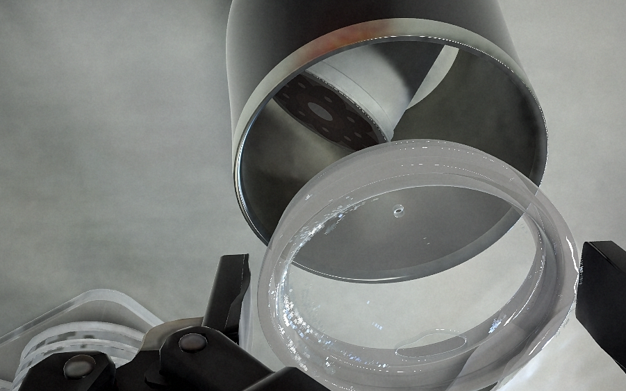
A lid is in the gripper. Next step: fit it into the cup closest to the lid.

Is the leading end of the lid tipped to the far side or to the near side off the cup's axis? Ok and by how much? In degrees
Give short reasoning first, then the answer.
If it were straight, the lid would be seen about 47° from end-on
It's seen about 41° from end-on
Its rear end leans 47 - 41 = 6° to the near side, so its leading end points to the far side
Answer: Far side, 6 degrees
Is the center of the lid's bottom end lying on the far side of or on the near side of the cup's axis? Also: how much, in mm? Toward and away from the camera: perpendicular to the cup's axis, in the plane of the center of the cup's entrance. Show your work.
Leading end at [407, 256], cup at [390, 178]
Gap along the axis ≈ 5.8 mm
Pushed straight in, it lands at [403, 241]
Its miss has a component of 64.4 px to the far side
Scale that way ≈ 2.81 px/mm
Offset = 64.4 / 2.81 = 22.9 mm
Answer: Far side, 22.9 mm
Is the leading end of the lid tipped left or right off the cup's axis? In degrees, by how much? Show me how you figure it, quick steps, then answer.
Leading end at [407, 256]
20 mm back along its center line: [421, 310]
If it were straight, that would be at [420, 316]
The difference has a component of 2.4 px right
At about 4.19 px/mm, that's 2.4 / 4.19 = 0.6 mm
Its rear end leans asin(0.6 / 20) = 2° that way, so its leading end points left
Answer: Left, 2 degrees
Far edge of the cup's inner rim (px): [411, 276]
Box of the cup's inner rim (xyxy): [239, 42, 539, 279]
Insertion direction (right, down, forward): [-0.04, -0.64, 0.77]
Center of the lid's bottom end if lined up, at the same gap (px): [393, 193]
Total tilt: 7 degrees
